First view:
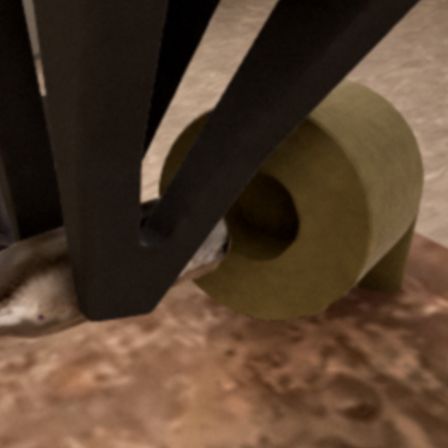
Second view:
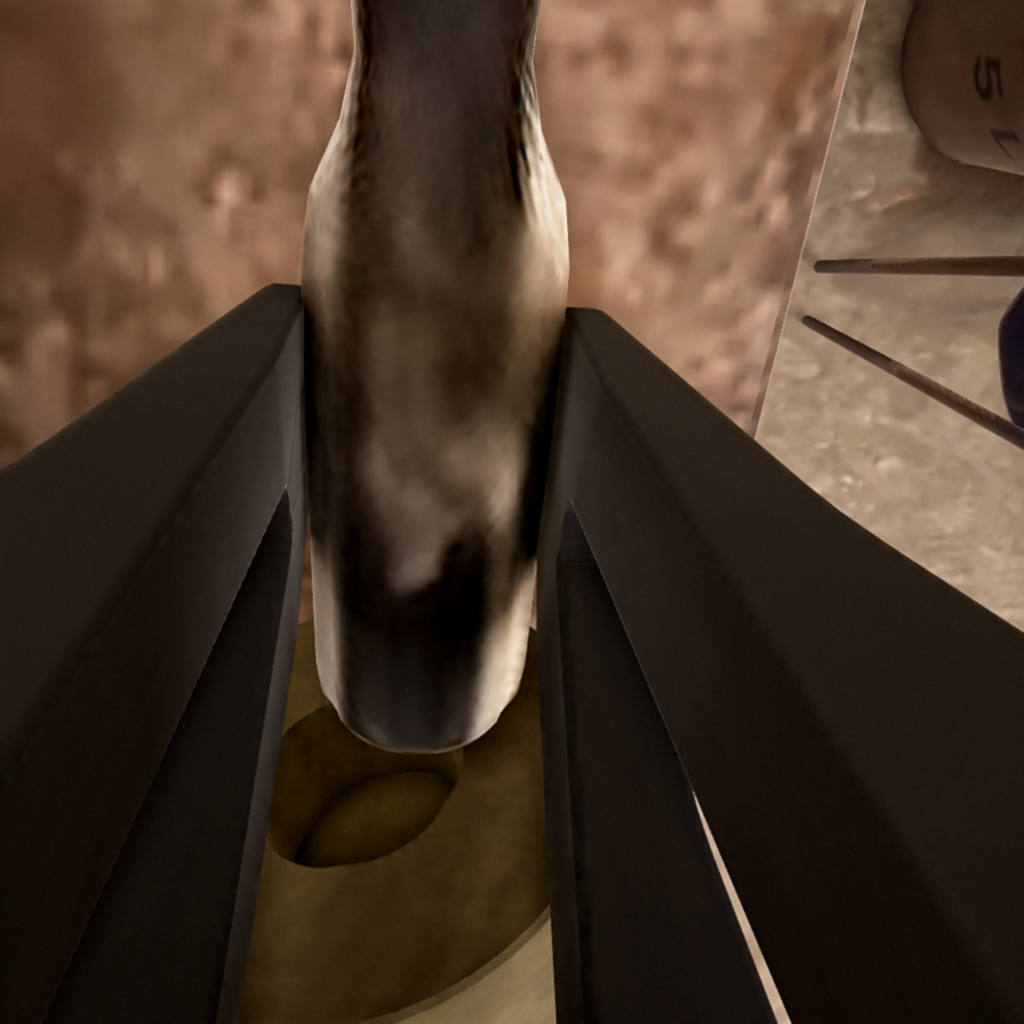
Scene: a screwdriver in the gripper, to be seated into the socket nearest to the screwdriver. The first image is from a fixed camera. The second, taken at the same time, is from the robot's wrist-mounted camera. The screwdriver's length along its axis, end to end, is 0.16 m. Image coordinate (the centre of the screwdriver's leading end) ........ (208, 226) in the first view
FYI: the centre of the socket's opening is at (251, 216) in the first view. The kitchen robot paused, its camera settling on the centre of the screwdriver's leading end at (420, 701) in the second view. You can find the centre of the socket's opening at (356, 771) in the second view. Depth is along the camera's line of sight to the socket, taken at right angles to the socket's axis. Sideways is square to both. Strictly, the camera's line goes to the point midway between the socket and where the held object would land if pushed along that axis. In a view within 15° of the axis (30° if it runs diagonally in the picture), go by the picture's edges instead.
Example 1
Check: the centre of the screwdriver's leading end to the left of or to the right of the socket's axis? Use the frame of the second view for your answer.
right
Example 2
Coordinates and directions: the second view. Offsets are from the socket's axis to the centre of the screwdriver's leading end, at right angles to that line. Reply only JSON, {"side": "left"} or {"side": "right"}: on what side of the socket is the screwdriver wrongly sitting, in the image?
{"side": "right"}
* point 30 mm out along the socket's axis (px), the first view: (169, 268)
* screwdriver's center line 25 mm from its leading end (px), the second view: (426, 468)
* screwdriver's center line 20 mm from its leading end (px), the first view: (133, 254)
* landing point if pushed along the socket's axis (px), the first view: (219, 220)
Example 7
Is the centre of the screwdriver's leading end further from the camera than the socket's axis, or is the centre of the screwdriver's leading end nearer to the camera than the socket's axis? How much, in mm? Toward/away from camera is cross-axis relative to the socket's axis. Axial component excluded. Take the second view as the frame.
1 mm further
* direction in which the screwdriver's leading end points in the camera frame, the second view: [-0.07, 0.82, 0.56]
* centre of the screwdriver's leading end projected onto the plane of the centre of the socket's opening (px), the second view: (431, 735)
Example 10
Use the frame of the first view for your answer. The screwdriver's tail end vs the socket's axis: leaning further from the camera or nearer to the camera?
further
